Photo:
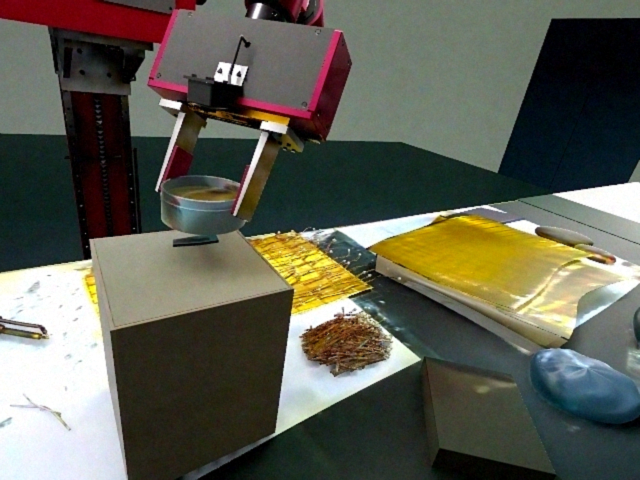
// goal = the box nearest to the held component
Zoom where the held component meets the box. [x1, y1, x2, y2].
[0, 50, 390, 440]
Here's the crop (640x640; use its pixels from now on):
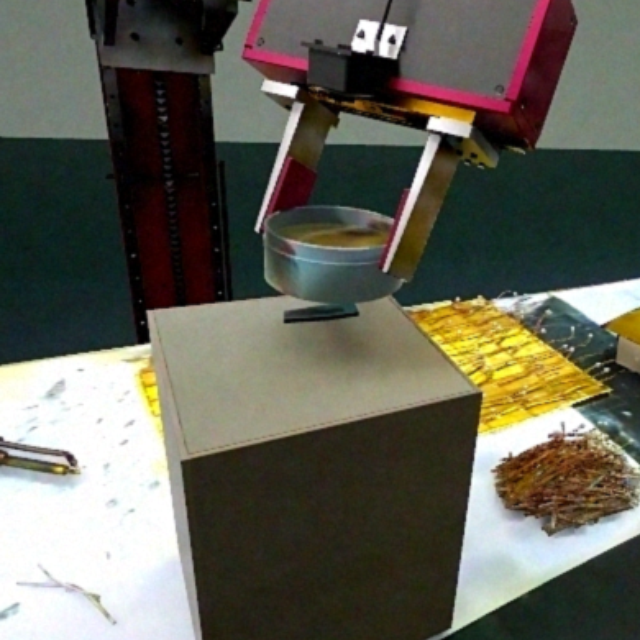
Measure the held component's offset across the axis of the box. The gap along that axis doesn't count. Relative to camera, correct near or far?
Near
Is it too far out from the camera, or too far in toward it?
Too far out from the camera, 18.7 mm.
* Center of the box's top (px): (308, 349)
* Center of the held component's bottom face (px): (336, 277)
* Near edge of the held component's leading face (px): (337, 305)
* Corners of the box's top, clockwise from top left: (145, 310), (382, 284), (484, 391), (179, 461)
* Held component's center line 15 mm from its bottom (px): (336, 251)
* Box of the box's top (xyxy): [145, 284, 484, 461]
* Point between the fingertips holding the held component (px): (332, 255)
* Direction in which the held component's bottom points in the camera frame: [-0.15, 0.90, 0.40]
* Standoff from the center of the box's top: 32.8 mm
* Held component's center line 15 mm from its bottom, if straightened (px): (336, 251)
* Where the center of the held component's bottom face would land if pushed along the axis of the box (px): (335, 332)
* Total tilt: 1°
